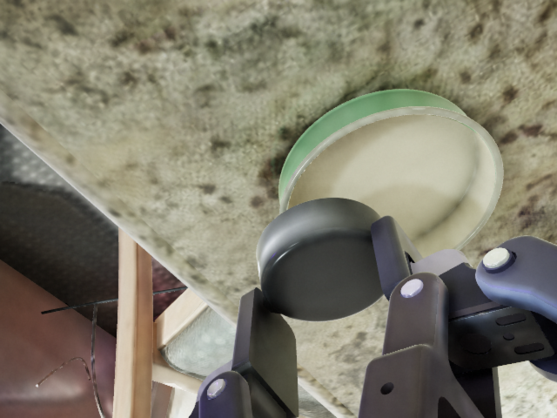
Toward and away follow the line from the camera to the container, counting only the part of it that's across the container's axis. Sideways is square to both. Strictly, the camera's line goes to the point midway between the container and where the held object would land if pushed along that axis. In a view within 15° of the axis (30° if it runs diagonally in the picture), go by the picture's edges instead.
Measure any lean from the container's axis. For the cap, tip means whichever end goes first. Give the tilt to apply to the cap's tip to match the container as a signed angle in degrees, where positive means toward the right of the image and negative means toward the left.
-2°
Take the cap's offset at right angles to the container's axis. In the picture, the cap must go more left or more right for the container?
More right
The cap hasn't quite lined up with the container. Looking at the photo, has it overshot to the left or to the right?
It has overshot to the left.
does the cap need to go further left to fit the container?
no
